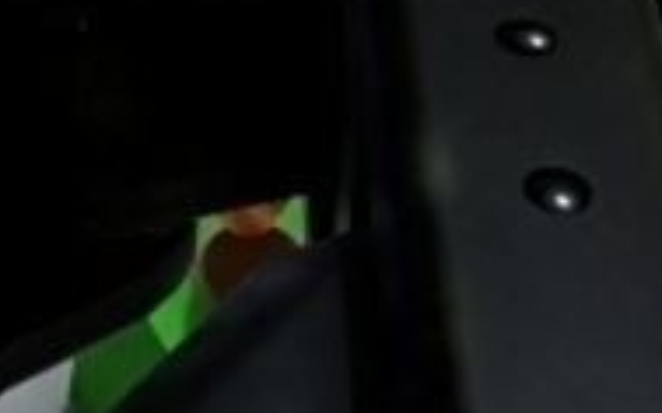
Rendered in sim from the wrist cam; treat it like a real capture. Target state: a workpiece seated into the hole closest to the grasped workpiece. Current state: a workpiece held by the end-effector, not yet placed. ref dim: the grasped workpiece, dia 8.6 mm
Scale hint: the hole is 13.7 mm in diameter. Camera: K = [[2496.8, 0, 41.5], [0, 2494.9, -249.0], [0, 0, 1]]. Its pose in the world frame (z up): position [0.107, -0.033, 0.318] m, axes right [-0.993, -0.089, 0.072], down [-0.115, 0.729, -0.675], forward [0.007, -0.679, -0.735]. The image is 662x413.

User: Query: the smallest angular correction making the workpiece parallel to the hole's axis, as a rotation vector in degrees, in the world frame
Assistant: [22, 0, 0]

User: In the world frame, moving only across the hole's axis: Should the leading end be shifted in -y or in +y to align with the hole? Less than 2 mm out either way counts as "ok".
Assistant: +y

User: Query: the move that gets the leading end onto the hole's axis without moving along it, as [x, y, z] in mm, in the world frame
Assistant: [-2.0, 5.6, 0.0]

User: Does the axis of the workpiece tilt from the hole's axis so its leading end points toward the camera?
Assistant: no

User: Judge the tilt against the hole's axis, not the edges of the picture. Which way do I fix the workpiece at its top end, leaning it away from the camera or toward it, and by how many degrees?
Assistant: Away from the camera, 22°

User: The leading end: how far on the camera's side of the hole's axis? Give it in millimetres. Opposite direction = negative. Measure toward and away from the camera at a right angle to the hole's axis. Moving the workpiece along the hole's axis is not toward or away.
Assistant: -5.1

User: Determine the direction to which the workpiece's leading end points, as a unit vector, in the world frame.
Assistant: [-0.01, -0.37, -0.93]
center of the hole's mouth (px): (255, 268)
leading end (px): (247, 202)
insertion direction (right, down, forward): [-0.07, 0.67, 0.73]
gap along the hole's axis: 6.2 mm
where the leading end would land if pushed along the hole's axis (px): (241, 228)
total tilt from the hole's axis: 22°
